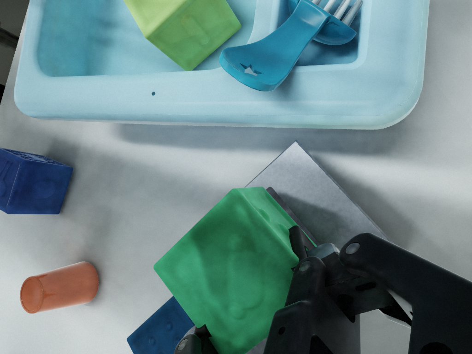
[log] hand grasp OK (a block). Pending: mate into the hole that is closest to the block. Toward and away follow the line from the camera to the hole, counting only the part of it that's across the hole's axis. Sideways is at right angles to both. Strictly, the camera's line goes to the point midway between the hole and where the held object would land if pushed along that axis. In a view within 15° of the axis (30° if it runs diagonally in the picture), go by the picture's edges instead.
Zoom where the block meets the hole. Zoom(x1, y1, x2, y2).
zoom(130, 84, 400, 354)
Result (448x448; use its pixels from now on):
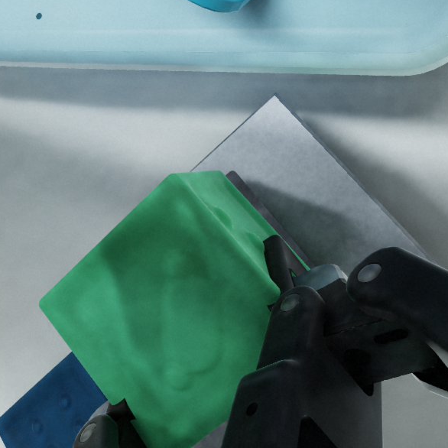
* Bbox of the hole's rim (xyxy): [130, 168, 334, 382]
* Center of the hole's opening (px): [224, 273]
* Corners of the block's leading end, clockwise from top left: [115, 265], [219, 167], [328, 288], [210, 384]
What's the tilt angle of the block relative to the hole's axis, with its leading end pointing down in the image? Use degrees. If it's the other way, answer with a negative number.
-8
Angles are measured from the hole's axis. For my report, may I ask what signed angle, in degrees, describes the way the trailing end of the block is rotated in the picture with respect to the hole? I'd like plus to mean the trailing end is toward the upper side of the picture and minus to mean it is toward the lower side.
-8°
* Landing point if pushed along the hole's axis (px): [222, 273]
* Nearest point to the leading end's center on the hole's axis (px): [216, 276]
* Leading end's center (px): [214, 276]
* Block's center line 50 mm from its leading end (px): [170, 319]
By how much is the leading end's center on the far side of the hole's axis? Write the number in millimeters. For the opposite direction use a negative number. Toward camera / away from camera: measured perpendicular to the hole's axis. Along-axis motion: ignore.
0.6
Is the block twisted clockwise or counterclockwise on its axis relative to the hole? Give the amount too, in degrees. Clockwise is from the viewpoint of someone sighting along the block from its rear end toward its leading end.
Counterclockwise, 1°
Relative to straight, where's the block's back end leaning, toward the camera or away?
It's leaning toward the camera.
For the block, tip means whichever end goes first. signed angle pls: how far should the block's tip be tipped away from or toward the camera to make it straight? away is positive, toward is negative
-3°
